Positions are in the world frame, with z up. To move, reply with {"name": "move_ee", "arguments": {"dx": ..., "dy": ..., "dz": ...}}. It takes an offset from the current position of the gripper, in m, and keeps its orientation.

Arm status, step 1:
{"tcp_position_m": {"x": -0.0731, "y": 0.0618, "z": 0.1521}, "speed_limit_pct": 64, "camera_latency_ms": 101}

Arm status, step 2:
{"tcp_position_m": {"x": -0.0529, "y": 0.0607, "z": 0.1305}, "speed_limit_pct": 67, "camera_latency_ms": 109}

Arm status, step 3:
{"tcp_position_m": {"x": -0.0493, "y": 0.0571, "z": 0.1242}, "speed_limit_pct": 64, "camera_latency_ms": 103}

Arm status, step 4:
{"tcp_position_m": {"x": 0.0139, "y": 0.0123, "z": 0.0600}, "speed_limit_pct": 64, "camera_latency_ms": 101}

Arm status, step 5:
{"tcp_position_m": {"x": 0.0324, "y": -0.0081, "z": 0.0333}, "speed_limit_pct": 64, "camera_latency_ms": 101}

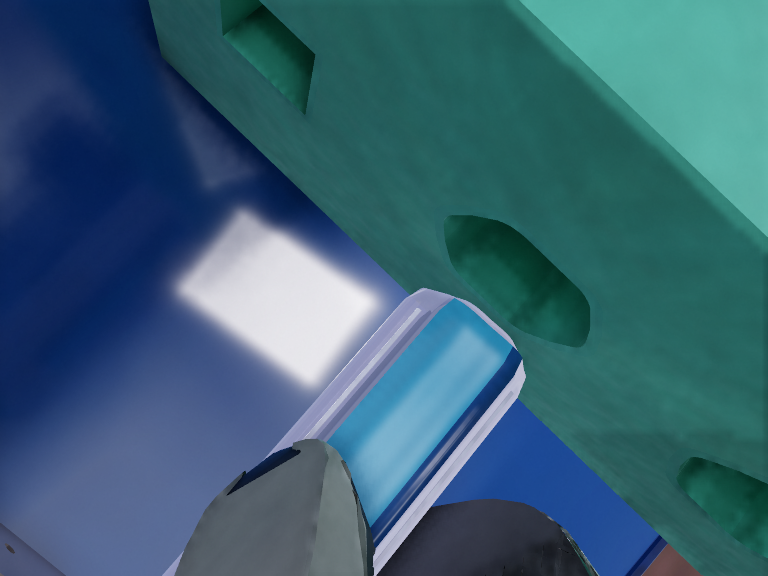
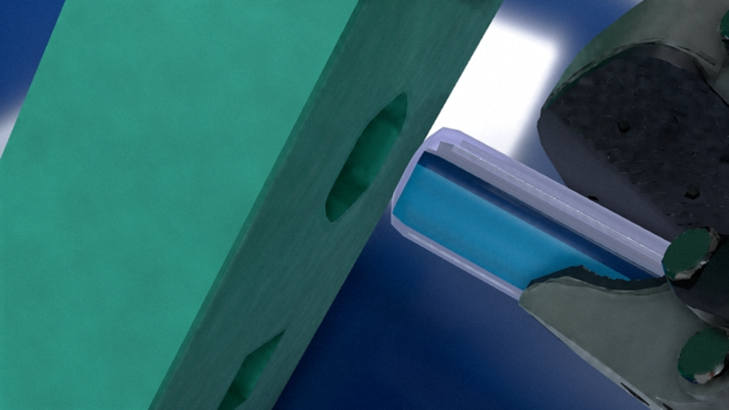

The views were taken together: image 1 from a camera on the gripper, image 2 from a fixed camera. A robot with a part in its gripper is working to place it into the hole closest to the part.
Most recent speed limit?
64%

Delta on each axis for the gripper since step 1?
{"x": 0.1055, "y": -0.0699, "z": -0.1188}
